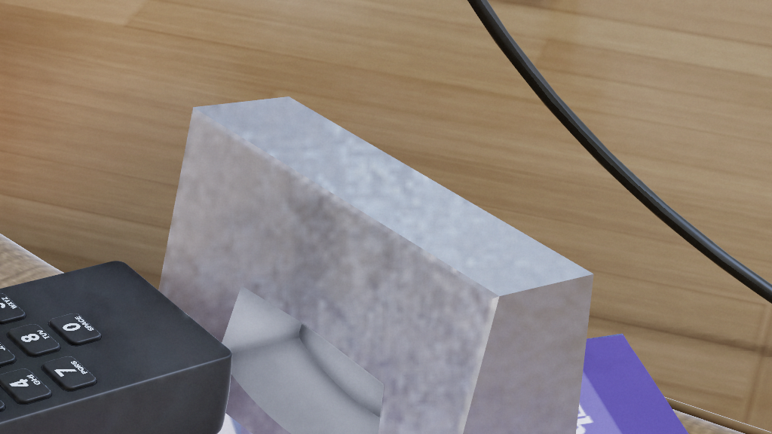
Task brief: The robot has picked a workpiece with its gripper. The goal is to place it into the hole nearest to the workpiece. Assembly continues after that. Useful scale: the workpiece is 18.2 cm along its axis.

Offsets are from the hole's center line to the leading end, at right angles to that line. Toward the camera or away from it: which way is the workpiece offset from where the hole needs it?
Away
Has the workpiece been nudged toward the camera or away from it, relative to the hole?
Away from it
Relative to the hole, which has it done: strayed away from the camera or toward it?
away
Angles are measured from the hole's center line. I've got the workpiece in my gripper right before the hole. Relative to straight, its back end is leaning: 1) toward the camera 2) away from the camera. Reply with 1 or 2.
2
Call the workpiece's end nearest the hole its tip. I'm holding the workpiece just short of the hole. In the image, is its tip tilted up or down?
Up
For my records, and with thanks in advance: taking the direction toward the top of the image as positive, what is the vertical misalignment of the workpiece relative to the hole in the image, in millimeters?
+12.2 mm
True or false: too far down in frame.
False
